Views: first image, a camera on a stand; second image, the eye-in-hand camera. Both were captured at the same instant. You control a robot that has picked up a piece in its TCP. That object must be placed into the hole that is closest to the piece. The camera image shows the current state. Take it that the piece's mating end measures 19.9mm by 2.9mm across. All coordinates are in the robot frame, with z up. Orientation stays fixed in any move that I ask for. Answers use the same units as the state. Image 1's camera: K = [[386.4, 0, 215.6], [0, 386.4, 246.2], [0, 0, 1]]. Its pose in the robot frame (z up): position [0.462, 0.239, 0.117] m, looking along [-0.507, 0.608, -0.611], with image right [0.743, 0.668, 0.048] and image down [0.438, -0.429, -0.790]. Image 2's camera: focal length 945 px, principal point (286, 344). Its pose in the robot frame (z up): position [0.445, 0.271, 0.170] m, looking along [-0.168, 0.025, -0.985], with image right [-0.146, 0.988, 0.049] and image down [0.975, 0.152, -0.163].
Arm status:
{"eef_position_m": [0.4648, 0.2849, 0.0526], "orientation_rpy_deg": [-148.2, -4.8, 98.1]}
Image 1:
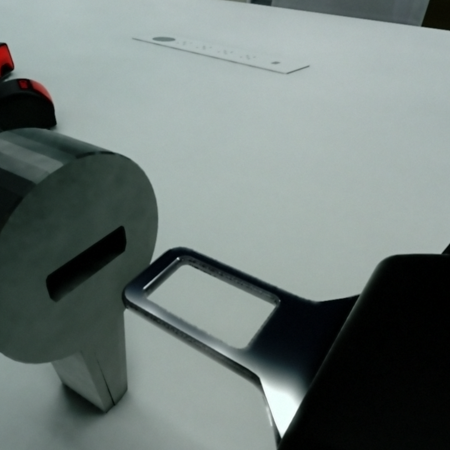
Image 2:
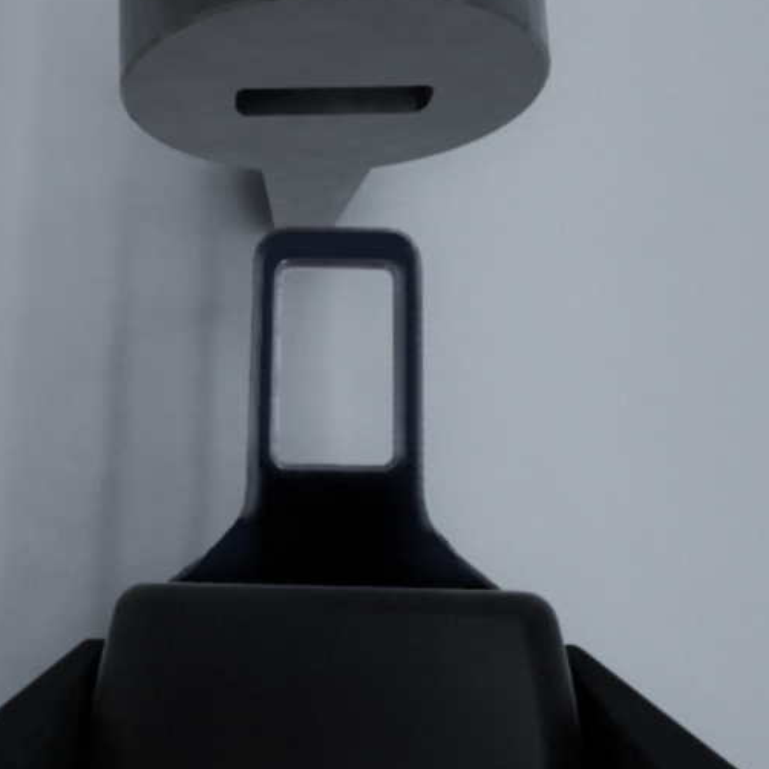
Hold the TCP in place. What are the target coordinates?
[0.4648, 0.2849, 0.0526]

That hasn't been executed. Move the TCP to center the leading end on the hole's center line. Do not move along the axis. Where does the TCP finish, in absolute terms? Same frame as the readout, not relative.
[0.4646, 0.2861, 0.0448]
